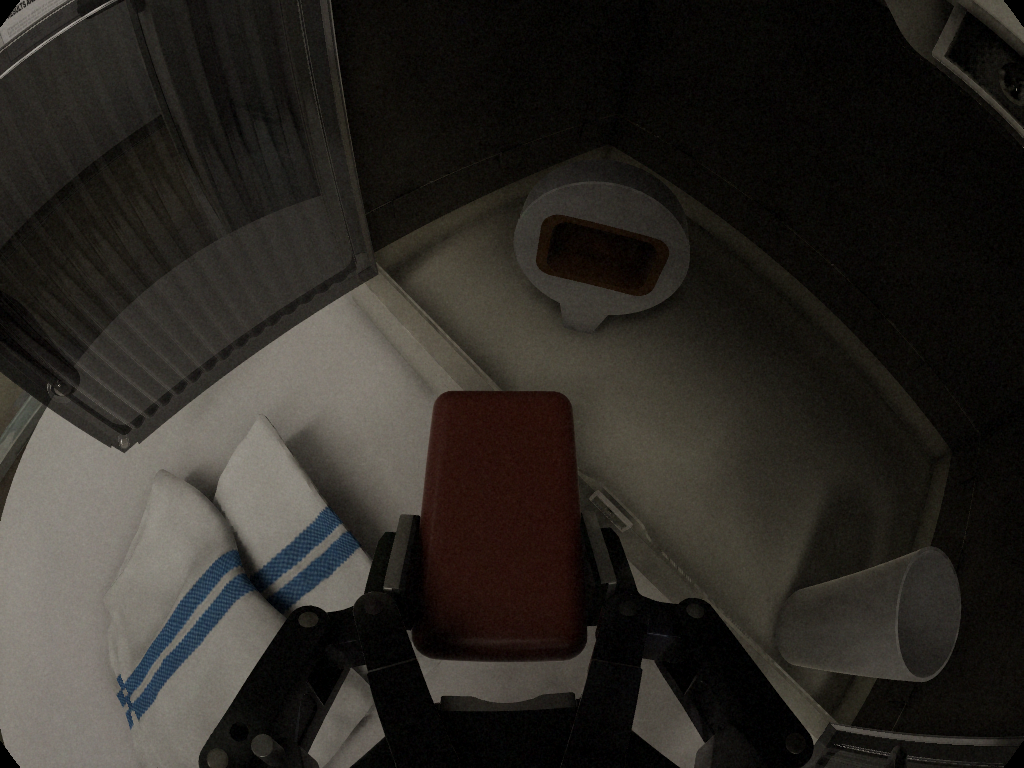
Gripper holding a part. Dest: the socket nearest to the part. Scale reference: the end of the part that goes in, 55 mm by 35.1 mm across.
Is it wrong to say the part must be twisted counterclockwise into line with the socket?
Yes

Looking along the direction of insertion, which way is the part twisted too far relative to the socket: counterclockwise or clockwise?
counterclockwise

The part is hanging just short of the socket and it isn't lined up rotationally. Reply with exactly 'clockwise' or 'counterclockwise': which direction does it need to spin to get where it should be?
clockwise

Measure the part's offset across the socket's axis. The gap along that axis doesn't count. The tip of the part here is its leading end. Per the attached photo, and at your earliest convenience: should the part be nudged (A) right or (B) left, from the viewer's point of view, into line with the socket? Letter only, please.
A

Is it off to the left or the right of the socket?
left

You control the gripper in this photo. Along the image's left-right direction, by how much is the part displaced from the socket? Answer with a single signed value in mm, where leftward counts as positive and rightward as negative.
+30.2 mm

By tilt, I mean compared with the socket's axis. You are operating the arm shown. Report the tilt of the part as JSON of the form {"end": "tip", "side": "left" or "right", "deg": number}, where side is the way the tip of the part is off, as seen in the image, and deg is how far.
{"end": "tip", "side": "left", "deg": 12.5}

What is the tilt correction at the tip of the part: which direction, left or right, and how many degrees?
Right, 12.5°

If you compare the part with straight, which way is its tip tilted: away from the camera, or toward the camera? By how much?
Away from the camera, 7.5 degrees

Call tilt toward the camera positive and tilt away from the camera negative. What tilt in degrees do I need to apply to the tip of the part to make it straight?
+7.5°

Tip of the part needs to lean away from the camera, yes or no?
No
